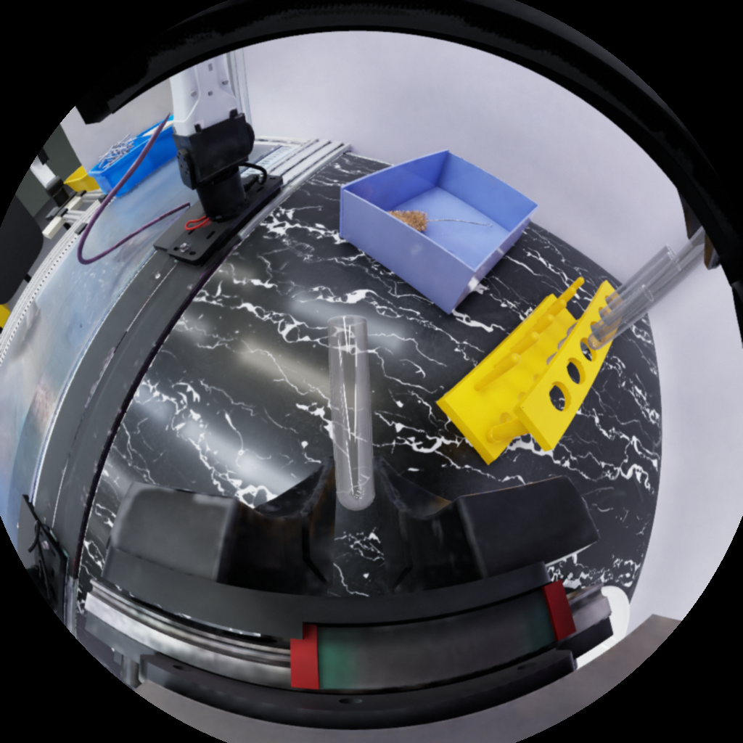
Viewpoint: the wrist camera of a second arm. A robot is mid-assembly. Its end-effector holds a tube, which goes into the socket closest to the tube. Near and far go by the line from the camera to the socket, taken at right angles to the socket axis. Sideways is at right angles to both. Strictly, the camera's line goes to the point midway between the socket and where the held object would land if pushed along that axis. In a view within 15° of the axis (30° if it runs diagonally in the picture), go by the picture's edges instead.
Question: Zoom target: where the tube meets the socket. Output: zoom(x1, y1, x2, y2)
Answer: zoom(540, 280, 640, 380)
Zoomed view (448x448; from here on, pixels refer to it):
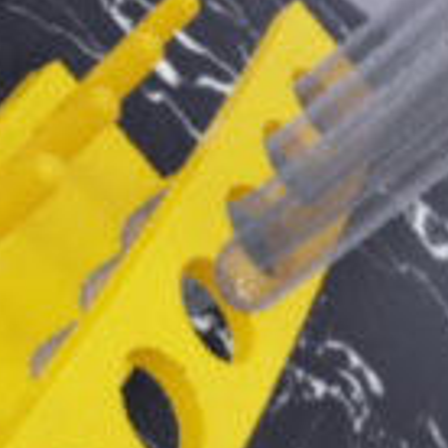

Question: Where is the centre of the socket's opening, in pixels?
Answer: (219, 309)

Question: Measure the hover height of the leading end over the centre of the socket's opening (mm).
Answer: 1.7

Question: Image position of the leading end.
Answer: (225, 291)

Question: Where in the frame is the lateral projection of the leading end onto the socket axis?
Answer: (224, 306)

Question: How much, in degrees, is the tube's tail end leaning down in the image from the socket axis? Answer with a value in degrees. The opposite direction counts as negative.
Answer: -2.4

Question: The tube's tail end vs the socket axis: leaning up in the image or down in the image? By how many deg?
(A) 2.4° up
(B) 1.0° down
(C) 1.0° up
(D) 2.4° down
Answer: A

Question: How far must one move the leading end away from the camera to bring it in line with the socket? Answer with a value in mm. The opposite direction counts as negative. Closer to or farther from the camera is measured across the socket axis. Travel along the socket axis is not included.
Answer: -2.9

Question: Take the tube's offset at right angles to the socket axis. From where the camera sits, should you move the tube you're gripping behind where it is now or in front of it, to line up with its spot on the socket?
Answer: In front

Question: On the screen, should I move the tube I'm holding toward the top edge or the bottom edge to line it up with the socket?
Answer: bottom

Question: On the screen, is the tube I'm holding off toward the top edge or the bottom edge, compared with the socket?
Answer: top

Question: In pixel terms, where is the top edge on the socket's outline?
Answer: (190, 259)

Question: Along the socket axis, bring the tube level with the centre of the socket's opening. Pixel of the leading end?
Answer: (219, 295)

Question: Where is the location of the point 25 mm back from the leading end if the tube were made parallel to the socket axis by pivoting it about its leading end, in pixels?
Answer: (314, 230)

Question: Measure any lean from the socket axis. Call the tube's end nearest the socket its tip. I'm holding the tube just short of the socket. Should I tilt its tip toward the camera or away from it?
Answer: Toward the camera.
